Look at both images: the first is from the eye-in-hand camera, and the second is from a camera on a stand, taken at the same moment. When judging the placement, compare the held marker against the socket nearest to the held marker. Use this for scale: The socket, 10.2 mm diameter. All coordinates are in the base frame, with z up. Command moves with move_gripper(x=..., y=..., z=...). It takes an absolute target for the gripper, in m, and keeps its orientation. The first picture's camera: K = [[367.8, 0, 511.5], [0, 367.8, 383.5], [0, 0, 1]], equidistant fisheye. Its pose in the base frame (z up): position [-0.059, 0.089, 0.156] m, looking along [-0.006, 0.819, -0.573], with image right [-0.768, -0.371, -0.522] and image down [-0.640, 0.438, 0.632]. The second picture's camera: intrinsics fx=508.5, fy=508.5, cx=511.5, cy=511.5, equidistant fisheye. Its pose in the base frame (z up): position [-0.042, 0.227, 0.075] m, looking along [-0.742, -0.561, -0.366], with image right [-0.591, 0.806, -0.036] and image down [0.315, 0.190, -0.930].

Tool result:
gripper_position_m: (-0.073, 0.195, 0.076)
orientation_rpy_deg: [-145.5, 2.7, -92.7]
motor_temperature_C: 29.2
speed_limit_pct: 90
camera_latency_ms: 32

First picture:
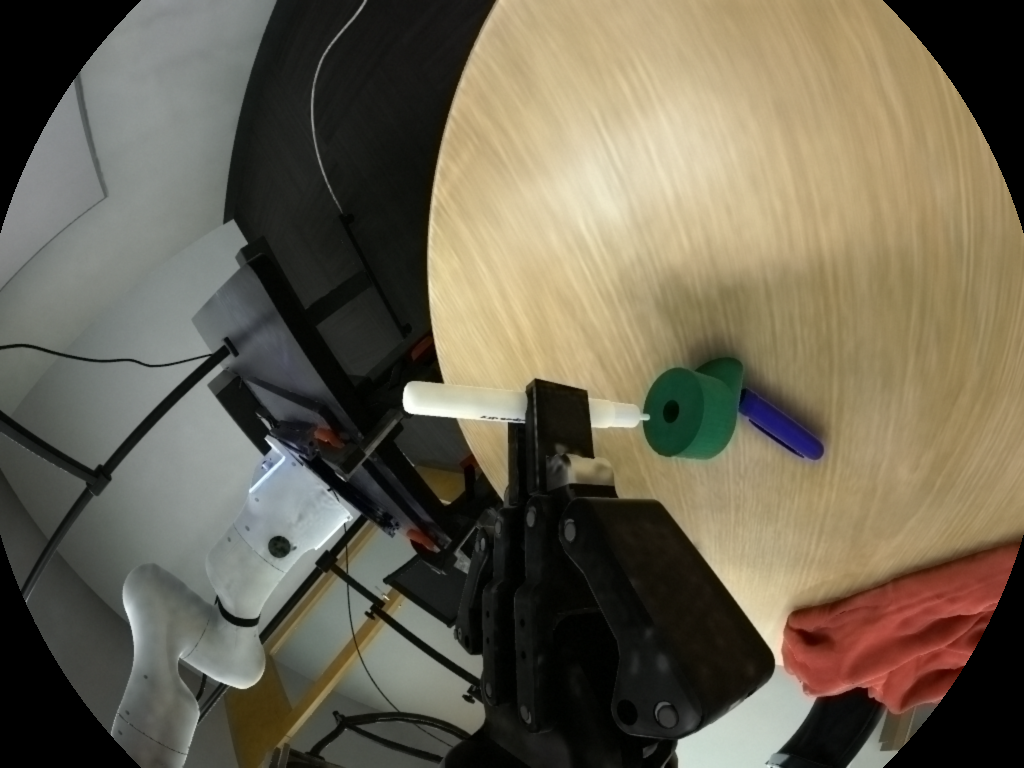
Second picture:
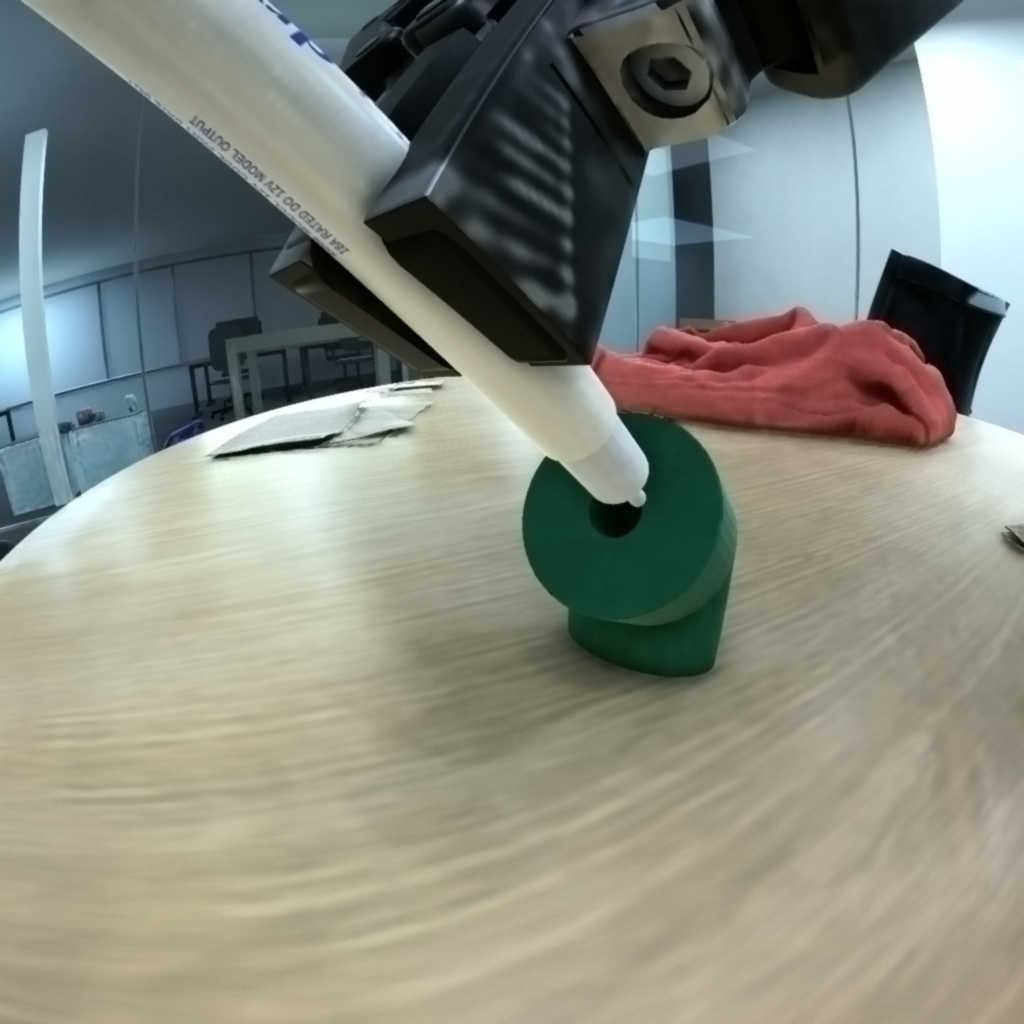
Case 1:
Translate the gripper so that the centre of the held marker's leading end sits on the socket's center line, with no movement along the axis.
move_gripper(x=-0.072, y=0.188, z=0.075)
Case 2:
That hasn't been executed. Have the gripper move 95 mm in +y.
move_gripper(x=-0.073, y=0.290, z=0.076)
